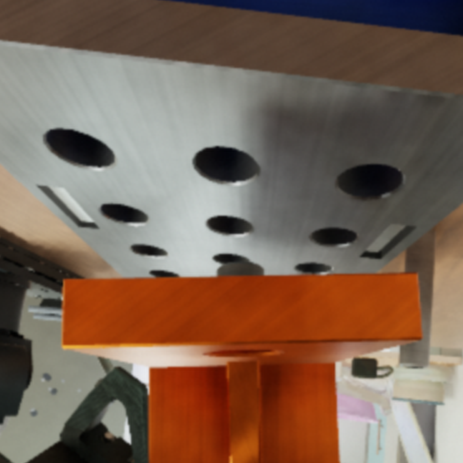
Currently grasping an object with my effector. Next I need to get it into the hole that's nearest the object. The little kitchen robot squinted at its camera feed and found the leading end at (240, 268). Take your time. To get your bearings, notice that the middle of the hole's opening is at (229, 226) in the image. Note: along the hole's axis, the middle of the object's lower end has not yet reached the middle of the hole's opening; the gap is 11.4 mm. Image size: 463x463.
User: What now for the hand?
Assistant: Swing the object's back end 7° left, pivoting on its leading end. Move the object 3 mm left and 7 mm away from the camera. Then push it straight in.
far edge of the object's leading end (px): (239, 275)
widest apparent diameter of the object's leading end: 48 px
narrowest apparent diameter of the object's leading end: 15 px
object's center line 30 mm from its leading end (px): (243, 413)
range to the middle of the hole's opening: 9.2 cm
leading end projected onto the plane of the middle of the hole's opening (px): (245, 216)
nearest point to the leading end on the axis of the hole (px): (224, 275)
